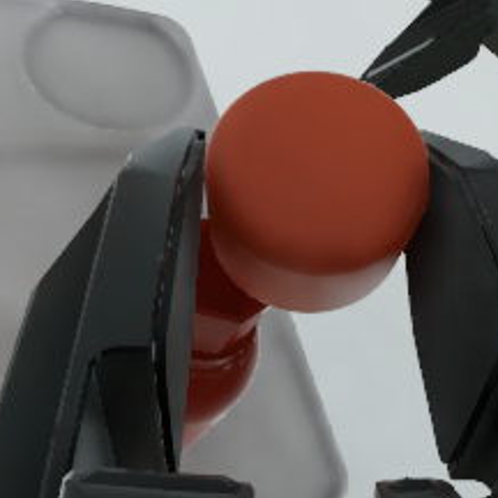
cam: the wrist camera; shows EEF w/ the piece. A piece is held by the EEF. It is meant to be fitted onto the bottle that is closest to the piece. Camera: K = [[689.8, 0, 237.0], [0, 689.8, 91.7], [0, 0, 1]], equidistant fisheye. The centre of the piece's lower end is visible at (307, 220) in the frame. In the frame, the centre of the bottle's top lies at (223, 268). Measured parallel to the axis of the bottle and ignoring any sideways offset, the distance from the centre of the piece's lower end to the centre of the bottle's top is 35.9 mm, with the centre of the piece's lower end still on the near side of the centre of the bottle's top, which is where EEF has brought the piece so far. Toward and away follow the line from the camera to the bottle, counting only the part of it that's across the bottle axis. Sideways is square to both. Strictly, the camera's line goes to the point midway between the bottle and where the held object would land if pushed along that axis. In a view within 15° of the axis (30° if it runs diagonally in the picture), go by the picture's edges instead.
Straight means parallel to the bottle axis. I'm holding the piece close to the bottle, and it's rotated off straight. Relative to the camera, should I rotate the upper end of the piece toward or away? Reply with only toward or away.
away
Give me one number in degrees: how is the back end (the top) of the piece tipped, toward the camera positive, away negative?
+21°
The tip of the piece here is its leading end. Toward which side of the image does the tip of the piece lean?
Right
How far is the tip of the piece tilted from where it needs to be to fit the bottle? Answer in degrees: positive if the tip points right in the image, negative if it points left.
+11°
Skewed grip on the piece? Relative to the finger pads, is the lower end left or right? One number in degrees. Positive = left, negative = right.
1
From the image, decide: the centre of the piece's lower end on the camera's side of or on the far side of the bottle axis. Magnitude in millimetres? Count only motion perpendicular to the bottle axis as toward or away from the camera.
Camera's side, 10 mm
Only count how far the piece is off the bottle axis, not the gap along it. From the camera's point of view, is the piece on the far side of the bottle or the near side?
The near side
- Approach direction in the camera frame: [-0.35, 0.68, 0.64]
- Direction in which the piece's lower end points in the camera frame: [0.00, 0.57, 0.82]
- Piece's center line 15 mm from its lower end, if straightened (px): (352, 160)
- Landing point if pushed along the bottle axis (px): (227, 321)
